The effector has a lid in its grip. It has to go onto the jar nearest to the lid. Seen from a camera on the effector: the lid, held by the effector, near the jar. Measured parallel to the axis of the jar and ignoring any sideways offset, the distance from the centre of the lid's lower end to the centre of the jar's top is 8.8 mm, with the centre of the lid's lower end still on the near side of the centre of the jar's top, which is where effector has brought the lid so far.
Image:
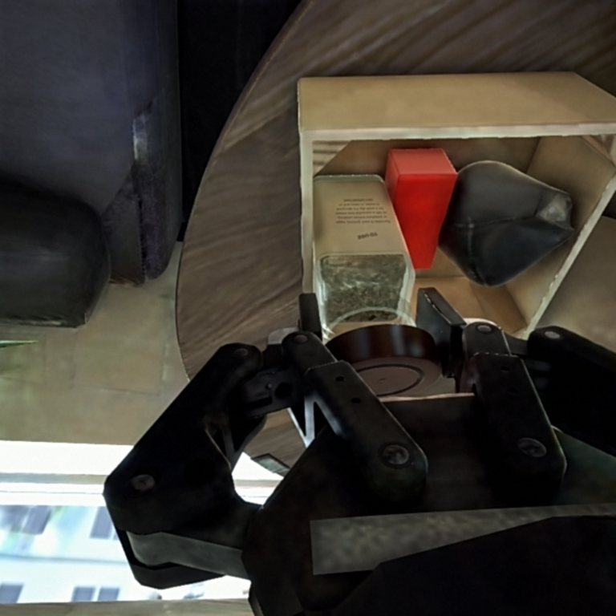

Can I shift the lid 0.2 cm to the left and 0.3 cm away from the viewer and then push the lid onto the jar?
Not yet. Swing the lid's tail end 12° toward the viewer, pivoting on its leading end. Then make that move, and slide it straight on.
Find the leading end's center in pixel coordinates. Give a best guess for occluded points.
x=376, y=352
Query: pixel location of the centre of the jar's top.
x=369, y=339
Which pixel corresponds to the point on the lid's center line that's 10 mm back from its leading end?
x=379, y=376
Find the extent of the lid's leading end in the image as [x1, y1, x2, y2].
[319, 323, 434, 374]
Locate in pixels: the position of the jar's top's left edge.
x=323, y=348
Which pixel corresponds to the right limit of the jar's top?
x=417, y=331
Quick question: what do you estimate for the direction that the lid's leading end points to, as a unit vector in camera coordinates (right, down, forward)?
[-0.05, -0.84, 0.54]
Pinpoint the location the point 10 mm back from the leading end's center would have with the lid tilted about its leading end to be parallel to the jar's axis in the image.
x=380, y=373
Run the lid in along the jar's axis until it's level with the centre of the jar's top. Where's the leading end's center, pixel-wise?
x=372, y=334
